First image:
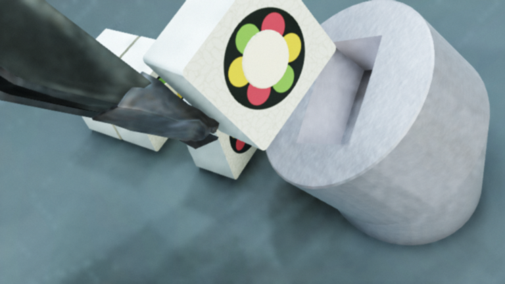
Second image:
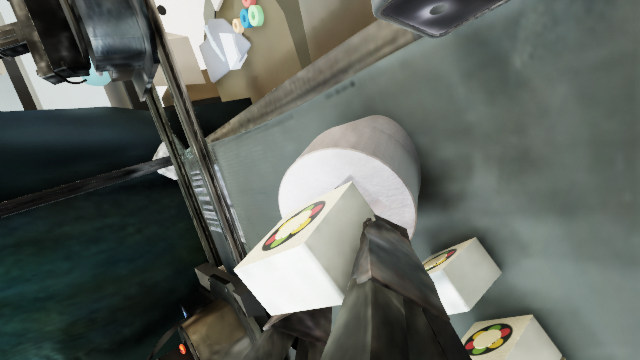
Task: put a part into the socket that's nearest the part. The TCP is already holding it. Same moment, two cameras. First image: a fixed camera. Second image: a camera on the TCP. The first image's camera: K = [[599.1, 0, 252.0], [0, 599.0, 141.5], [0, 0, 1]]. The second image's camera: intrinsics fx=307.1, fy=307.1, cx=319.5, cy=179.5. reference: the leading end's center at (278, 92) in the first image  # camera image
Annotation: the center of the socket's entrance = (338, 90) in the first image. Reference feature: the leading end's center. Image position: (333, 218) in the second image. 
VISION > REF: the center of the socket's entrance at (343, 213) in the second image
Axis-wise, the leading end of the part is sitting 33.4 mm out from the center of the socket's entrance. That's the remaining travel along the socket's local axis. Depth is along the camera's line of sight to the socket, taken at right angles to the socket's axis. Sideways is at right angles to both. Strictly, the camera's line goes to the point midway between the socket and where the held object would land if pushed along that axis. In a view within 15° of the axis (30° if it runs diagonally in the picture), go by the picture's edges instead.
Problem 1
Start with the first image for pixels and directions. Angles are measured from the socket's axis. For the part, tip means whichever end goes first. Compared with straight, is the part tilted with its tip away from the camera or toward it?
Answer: It's tilted with its tip away from the camera.
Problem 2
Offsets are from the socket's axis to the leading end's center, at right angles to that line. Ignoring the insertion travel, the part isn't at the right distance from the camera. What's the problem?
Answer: It's too close to the camera.
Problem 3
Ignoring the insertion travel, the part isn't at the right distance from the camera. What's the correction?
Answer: Move it farther from the camera.
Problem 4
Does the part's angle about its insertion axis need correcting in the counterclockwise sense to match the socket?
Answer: Yes.
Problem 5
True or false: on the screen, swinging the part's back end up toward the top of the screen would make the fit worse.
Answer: True
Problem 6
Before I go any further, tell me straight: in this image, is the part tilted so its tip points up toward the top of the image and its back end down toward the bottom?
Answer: No
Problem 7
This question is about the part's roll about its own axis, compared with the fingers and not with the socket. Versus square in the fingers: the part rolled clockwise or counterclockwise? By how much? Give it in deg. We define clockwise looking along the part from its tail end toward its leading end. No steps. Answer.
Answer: Clockwise, 11°
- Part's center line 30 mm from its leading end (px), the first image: (218, 27)
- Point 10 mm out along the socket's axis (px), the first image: (320, 77)
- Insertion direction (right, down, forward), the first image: [0.70, 0.40, 0.59]
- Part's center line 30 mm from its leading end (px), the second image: (294, 269)
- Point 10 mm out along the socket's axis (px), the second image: (338, 224)
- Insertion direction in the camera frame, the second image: [0.29, -0.46, 0.84]
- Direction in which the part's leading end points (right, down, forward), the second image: [0.46, -0.47, 0.75]
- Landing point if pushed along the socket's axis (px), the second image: (350, 180)
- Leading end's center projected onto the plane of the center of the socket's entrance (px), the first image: (345, 136)
